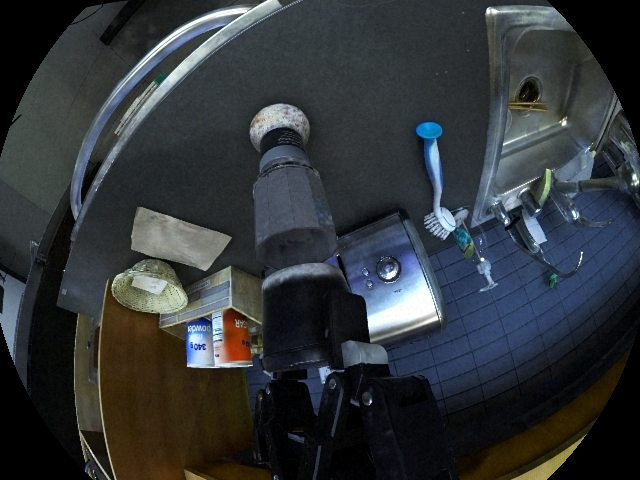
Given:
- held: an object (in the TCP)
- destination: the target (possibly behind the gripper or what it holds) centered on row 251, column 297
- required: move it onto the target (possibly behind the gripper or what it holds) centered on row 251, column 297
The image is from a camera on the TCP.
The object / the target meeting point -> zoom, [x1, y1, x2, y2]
[190, 210, 420, 440]
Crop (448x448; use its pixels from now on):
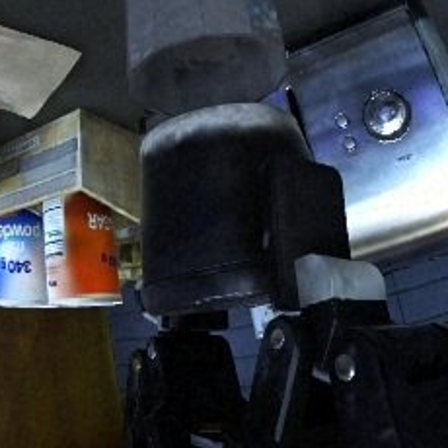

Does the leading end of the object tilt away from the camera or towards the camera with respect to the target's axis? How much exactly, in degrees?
0 degrees

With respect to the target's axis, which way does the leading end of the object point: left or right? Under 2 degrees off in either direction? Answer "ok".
ok

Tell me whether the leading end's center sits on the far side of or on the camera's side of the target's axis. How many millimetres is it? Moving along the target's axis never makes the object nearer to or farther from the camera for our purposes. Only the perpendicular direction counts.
far side, 16.8 mm

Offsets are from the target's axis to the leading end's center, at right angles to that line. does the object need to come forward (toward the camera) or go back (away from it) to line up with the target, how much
forward, 16.8 mm
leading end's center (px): (219, 139)
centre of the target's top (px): (210, 81)
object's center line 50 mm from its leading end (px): (249, 296)
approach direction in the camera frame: [-0.19, -0.83, 0.52]
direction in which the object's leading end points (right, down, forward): [-0.20, -0.83, 0.53]
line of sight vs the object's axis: 68 degrees
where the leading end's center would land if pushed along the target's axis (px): (213, 106)
